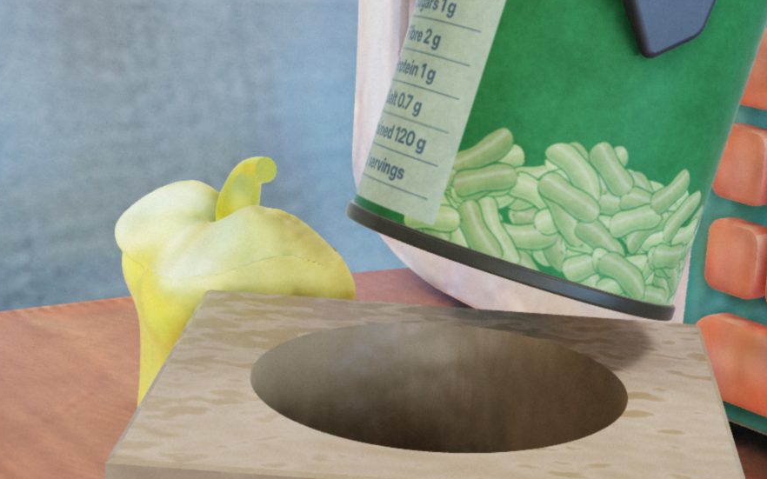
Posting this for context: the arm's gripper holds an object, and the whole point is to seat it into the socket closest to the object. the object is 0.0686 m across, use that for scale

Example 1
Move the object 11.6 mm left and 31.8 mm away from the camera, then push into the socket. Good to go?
Not yet. That move goes the wrong way. Swing the object's upper end 14.0 deg left and 11.8 deg toward the camera, pivoting on its lower end. Move the object 11.6 mm left and 31.8 mm toward the camera. Then push it straight in.
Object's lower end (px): (508, 266)
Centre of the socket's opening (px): (439, 381)
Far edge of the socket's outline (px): (446, 324)
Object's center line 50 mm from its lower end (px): (586, 26)
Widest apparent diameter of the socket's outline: 377 px
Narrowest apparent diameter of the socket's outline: 128 px
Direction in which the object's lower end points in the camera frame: [-0.31, 0.94, 0.12]
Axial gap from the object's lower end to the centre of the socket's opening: 14.1 mm
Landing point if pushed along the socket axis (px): (503, 333)
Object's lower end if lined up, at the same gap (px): (444, 309)
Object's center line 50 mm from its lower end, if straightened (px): (527, 16)
